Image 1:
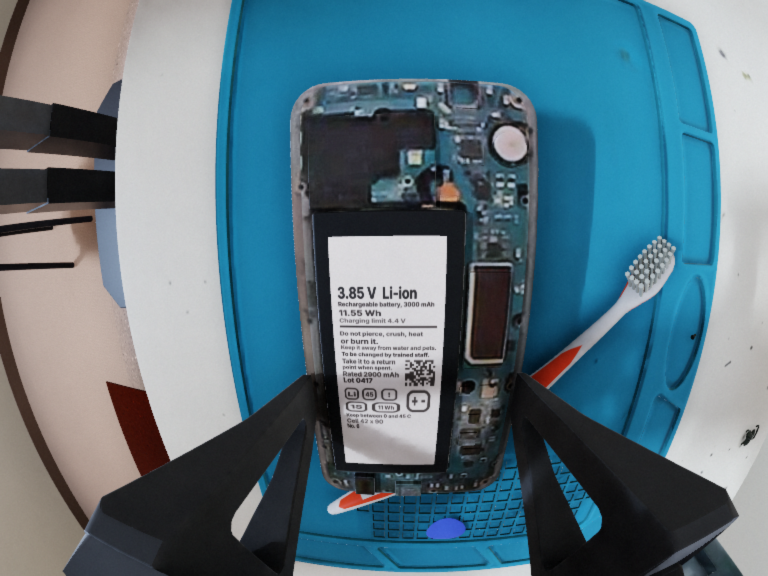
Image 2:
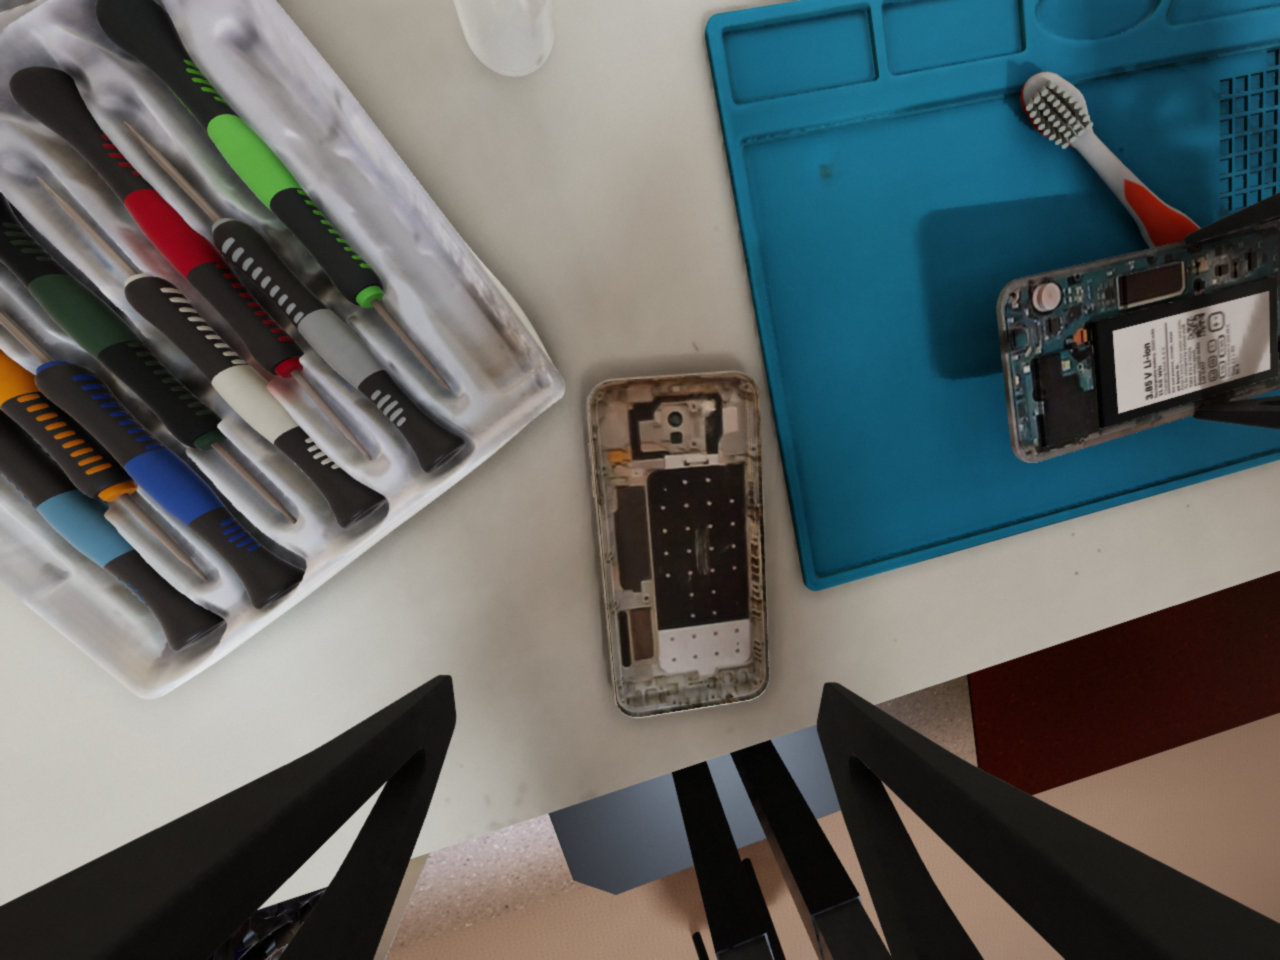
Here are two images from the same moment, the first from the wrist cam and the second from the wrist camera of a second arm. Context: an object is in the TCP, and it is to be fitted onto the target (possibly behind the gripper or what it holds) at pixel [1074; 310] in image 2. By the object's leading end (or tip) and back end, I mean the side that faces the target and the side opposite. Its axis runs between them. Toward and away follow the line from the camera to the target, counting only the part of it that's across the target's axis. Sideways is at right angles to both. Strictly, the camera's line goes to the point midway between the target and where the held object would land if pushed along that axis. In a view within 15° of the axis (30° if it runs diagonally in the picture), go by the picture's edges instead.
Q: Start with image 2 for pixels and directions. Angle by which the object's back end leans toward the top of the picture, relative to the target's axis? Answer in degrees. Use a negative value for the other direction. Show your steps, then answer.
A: Leading end at [1152, 339]
10 mm back along its center line: [1188, 333]
If it were straight, that would be at [1187, 334]
The difference has a component of 0.5 px toward the top of the picture
At about 2.72 px/mm, that's 0.5 / 2.72 = 0.2 mm
Its back end leans asin(0.2 / 10) = 1° that way, so its leading end points toward the bottom of the picture
Answer: 1

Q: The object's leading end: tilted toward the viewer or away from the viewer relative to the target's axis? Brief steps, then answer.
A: Leading end at [1152, 339]
10 mm back along its center line: [1188, 333]
If it were straight, that would be at [1187, 334]
The difference has a component of 1.3 px away from the viewer
At about 2.31 px/mm, that's 1.3 / 2.31 = 0.6 mm
Its back end leans asin(0.6 / 10) = 3° that way, so its leading end points toward the viewer
Answer: Toward

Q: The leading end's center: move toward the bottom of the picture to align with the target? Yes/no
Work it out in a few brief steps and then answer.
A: Leading end at [1152, 339], target at [1074, 310]
Gap along the axis ≈ 24.6 mm
Pushed straight on, it lands at [1082, 349]
Its miss has a component of 40.9 px toward the bottom of the picture
Scale that way ≈ 2.26 px/mm
Offset = 40.9 / 2.26 = 18.1 mm
Answer: No

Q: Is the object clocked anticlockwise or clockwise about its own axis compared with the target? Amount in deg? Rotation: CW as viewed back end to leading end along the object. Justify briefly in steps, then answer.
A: Across its leading end, its midline runs from [1147, 249] to [1157, 424]
Matched to the target, that would run from [1148, 249] to [1156, 424]
So it's rolled about 1° anticlockwise
Answer: 1° anticlockwise

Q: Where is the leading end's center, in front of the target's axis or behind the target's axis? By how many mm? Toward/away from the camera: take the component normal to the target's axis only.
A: 3.8 mm behind

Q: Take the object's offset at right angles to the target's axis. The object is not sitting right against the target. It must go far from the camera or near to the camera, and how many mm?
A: Near to the camera, by 3.8 mm.

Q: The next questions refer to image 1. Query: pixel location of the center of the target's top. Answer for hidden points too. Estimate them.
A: [463, 299]

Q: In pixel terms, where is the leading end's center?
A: [415, 328]

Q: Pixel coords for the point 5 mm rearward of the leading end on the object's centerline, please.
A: [416, 334]

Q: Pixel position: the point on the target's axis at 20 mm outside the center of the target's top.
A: [473, 314]

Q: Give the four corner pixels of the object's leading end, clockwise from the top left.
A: [292, 88], [533, 88], [494, 486], [325, 485]

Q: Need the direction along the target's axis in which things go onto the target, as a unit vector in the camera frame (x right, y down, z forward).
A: [0.07, -0.21, 0.98]

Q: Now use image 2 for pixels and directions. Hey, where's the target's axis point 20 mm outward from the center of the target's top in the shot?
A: [1130, 297]

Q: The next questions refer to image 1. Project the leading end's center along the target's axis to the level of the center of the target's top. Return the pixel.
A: [414, 306]
